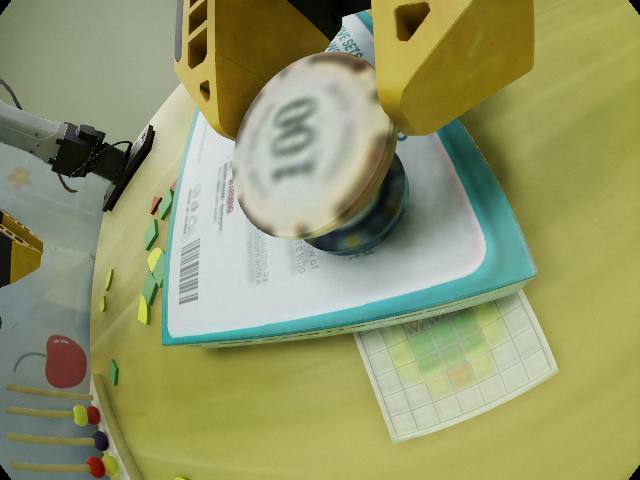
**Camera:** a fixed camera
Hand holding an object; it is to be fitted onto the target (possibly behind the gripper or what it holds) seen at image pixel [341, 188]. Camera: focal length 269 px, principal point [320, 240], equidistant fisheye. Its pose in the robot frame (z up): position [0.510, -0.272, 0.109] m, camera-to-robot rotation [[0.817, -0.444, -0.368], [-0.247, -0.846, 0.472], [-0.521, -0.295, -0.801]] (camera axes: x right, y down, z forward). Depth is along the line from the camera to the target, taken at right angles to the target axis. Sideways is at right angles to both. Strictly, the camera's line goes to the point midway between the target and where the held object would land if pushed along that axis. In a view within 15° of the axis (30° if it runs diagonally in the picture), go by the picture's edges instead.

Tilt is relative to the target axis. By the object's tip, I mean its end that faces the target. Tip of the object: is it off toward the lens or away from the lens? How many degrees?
Away from the lens, 8°

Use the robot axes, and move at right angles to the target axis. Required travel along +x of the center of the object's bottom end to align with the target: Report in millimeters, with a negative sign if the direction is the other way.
-4.9
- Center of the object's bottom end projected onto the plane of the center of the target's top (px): [364, 201]

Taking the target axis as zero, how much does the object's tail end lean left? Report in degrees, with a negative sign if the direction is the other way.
+12

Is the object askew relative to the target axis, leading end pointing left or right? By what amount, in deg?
Right, 12°
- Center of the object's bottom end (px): [304, 140]
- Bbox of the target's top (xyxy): [290, 136, 404, 250]

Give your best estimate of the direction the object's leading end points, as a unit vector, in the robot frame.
[0.15, 0.20, -0.97]

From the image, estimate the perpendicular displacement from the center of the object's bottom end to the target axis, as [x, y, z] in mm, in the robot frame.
[-4.9, 8.4, 0.0]

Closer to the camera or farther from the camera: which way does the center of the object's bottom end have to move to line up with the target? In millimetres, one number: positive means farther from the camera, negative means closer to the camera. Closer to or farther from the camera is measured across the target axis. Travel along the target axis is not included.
+9.5

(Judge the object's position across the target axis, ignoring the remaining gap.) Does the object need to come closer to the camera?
No.

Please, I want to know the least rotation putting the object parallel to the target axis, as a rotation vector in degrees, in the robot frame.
[-11, 9, 0]
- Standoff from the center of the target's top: 30.6 mm

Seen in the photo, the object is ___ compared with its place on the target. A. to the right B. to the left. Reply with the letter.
A

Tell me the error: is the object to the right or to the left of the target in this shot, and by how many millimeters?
To the right, 2.0 millimeters
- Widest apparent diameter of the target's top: 129 px
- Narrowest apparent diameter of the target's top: 100 px
